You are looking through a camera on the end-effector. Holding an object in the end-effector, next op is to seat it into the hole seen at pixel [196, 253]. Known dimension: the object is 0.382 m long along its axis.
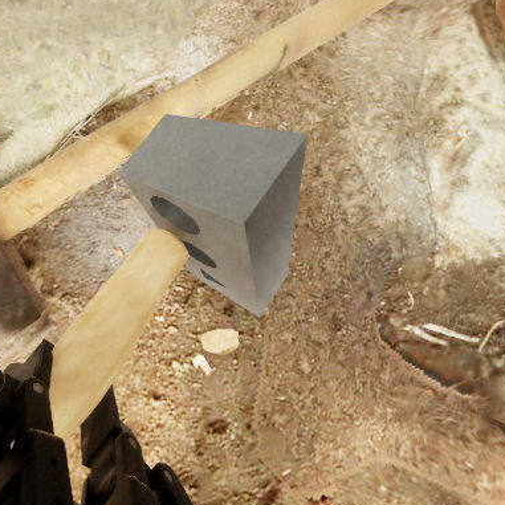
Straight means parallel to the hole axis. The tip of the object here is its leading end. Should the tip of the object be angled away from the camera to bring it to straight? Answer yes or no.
no
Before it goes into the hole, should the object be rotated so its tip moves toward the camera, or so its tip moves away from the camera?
It should be rotated so its tip moves toward the camera.
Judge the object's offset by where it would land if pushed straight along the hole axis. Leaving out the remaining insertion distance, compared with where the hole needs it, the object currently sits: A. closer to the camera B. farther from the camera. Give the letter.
A
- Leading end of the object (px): [168, 242]
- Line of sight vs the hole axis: 77 degrees
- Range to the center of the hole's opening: 18.8 cm
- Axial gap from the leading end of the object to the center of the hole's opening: 9.6 mm
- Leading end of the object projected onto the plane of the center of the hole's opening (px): [177, 231]
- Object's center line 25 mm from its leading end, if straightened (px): [145, 273]
